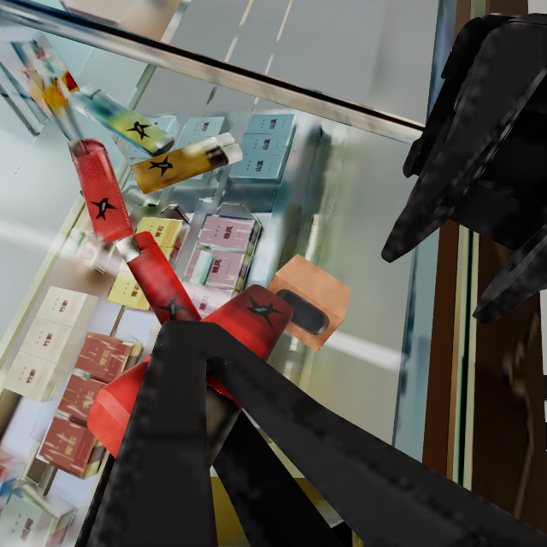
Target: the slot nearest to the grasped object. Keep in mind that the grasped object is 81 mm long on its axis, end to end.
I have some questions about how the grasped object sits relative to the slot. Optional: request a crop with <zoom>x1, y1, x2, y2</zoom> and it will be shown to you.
<zoom>190, 220, 350, 380</zoom>
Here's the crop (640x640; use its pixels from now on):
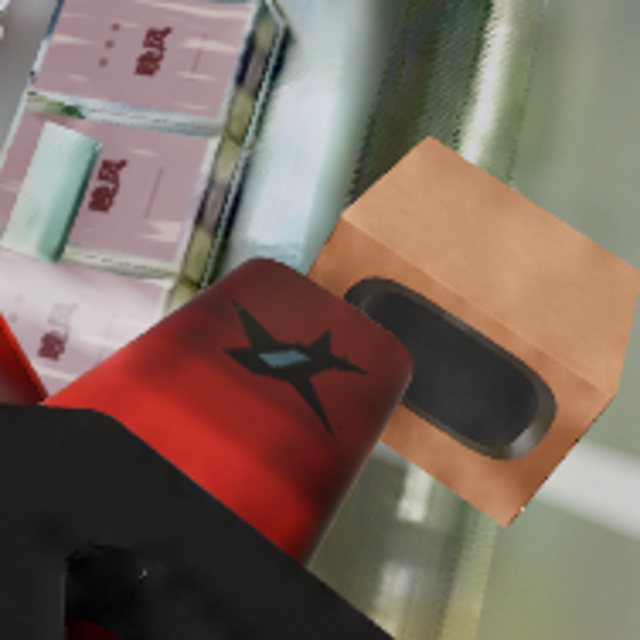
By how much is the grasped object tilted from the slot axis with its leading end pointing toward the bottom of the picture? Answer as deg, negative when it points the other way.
7.1
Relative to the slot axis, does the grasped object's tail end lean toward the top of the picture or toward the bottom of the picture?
up
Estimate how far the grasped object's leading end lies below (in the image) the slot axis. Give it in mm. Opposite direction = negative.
-10.6
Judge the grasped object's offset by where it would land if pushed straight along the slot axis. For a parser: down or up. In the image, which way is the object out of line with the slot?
up
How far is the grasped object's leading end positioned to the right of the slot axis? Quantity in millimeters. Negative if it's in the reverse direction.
-10.4
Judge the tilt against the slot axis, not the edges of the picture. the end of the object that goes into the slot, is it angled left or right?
left
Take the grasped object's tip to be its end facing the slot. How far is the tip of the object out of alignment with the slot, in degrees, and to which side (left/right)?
5.0 degrees, left
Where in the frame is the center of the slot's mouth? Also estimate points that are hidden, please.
[439, 369]
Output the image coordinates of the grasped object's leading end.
[321, 328]
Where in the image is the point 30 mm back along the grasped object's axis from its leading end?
[227, 433]
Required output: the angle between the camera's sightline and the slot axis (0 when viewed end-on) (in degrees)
30.5 degrees
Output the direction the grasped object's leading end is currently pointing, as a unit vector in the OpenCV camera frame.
[0.26, -0.20, 0.94]
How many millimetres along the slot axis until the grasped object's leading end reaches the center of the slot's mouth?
14.8 mm
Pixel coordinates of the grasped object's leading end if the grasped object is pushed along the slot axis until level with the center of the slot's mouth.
[363, 281]
